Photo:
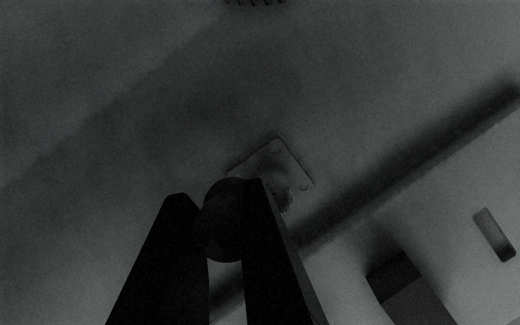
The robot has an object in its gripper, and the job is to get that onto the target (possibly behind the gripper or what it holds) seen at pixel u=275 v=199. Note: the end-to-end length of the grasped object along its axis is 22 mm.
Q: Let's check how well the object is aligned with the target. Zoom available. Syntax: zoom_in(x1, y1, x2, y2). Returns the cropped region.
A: zoom_in(120, 115, 330, 325)
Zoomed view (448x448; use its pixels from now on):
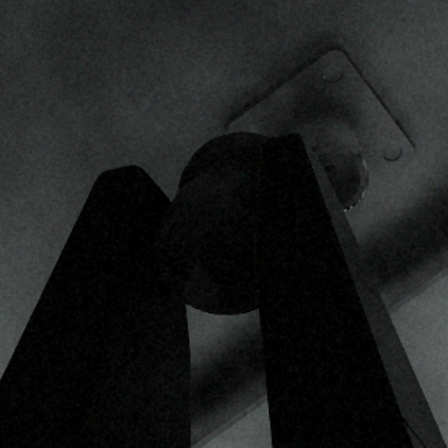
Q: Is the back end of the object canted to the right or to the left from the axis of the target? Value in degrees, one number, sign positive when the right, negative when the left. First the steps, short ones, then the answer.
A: Leading end at x=249, y=192
20 mm back along its center line: x=206, y=282
If it were straight, that would be at x=254, y=257
The difference has a component of 52.2 px to the left
At about 10.58 px/mm, that's 52.2 / 10.58 = 4.9 mm
Its back end leans asin(4.9 / 20) = 14° that way, so its leading end points to the right
Final answer: -14
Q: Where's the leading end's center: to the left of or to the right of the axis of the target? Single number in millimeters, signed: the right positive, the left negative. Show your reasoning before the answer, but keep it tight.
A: Leading end at x=249, y=192, target at x=332, y=179
Gap along the axis ≈ 2.4 mm
Pushed straight on, it lands at x=248, y=185
Its miss has a component of 83.5 px to the left
Scale that way ≈ 9.02 px/mm
Offset = 83.5 / 9.02 = 9.3 mm
Final answer: -9.3
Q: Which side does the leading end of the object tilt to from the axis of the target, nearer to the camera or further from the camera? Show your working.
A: Leading end at x=249, y=192
20 mm back along its center line: x=206, y=282
If it were straight, that would be at x=254, y=257
The difference has a component of 18.8 px further from the camera
At about 9.93 px/mm, that's 18.8 / 9.93 = 1.9 mm
Its back end leans asin(1.9 / 20) = 5° that way, so its leading end points nearer to the camera
Final answer: nearer
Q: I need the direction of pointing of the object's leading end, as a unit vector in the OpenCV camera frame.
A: [0.17, -0.37, 0.92]
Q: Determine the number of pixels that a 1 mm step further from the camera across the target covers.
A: 8.6
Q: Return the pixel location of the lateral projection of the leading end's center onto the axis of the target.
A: x=334, y=185
